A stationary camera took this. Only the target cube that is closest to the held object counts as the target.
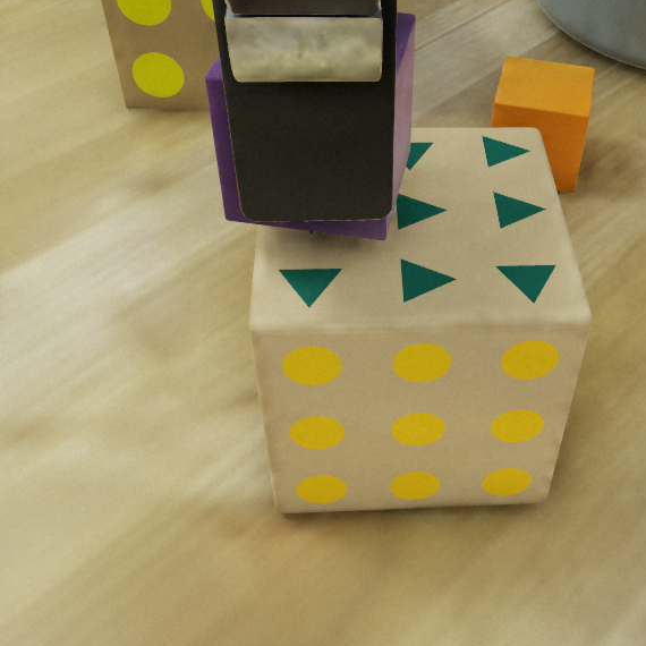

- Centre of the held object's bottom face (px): [322, 184]
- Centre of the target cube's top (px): [413, 210]
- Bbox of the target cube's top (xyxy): [247, 123, 595, 324]
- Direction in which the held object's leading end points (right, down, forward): [-0.05, 0.70, 0.71]
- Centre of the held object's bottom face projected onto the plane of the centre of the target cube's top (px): [324, 217]
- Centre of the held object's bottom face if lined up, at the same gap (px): [415, 177]

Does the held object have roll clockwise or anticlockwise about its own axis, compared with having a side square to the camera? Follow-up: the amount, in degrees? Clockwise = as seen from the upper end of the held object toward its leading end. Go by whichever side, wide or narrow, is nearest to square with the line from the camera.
Clockwise, 14°

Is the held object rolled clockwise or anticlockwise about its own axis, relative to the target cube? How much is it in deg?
Clockwise, 12°

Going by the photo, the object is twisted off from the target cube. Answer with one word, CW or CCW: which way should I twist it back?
CCW

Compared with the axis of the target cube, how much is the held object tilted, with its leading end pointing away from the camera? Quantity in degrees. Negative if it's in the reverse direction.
-1

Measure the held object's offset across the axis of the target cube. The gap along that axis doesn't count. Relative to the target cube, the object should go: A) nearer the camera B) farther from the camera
B
